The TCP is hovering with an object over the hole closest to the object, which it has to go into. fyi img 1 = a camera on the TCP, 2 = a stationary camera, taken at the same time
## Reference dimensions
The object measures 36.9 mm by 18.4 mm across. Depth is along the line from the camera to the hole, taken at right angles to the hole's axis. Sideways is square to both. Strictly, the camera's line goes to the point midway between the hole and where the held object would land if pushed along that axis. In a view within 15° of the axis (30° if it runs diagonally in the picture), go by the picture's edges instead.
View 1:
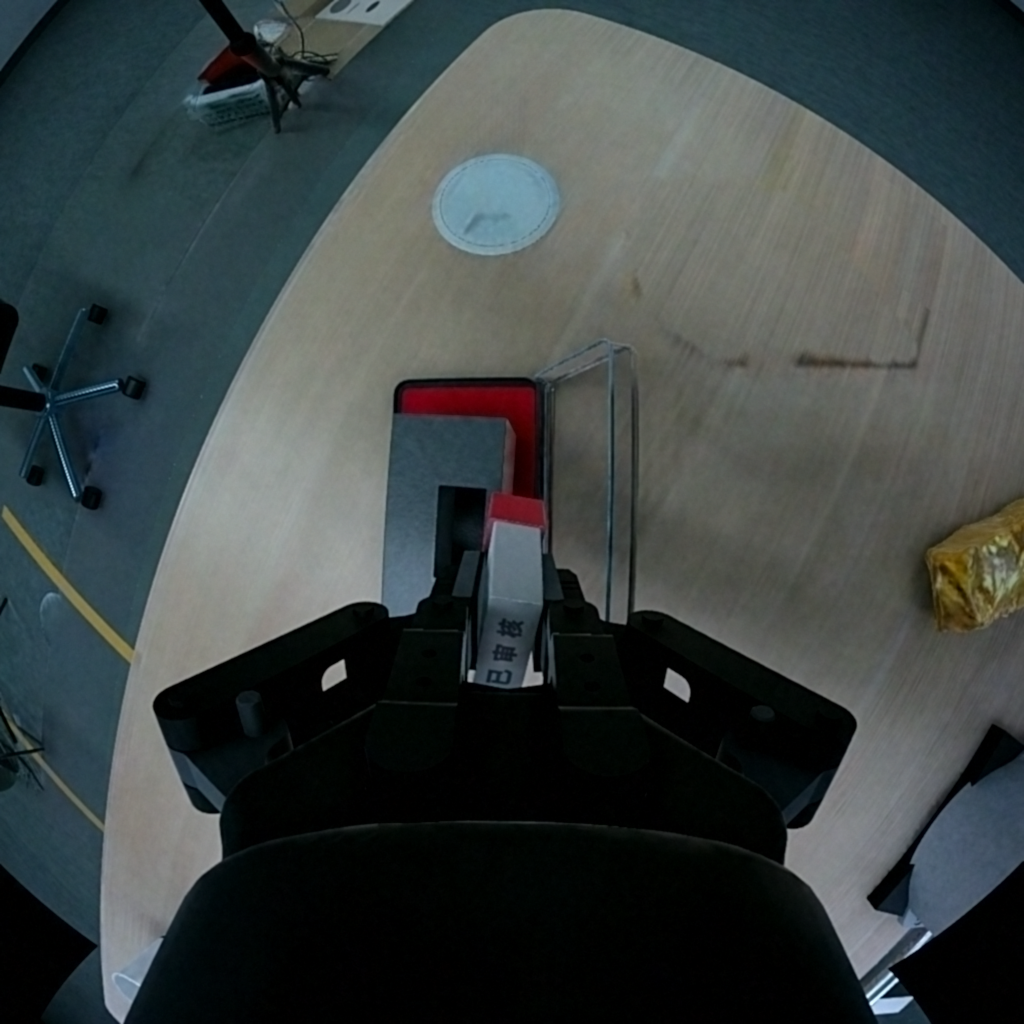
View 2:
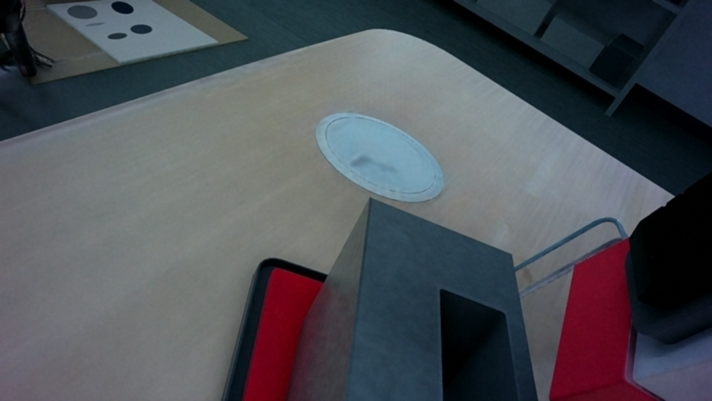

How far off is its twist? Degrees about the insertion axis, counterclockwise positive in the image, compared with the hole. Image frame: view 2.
-7
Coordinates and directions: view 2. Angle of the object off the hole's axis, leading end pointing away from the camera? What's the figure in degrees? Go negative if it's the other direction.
+16
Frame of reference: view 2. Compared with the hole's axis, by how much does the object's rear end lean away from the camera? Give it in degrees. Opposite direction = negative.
-16
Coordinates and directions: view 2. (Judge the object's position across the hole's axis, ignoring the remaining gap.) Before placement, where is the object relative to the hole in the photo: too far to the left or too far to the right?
It's too far to the right.
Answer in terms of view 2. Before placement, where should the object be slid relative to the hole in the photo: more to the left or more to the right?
It should be slid more to the left.
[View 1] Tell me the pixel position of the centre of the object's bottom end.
[509, 541]
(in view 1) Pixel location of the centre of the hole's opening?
[459, 533]
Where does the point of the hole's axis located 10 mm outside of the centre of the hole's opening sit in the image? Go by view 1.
[454, 535]
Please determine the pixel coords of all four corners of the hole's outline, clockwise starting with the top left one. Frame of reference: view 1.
[438, 484], [486, 488], [480, 582], [433, 578]
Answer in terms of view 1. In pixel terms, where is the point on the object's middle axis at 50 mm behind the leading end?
[505, 621]
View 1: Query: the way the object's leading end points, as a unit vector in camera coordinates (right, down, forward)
[0.01, -0.40, 0.91]
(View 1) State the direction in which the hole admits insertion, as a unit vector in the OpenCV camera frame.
[0.08, -0.02, 1.00]
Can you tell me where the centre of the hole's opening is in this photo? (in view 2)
[477, 355]
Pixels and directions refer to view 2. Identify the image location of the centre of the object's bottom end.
[593, 346]
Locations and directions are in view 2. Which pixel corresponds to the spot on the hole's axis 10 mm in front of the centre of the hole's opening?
[499, 330]
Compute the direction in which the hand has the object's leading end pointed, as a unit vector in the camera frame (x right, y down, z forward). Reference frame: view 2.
[-0.40, 0.43, 0.81]
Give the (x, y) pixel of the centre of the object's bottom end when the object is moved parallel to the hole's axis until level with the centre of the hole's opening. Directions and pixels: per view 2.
[555, 385]
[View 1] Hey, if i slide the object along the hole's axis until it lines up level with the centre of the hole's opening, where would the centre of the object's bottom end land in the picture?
[512, 538]
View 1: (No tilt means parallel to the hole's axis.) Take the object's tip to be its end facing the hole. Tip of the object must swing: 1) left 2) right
2
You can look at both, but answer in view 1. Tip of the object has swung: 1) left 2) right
1
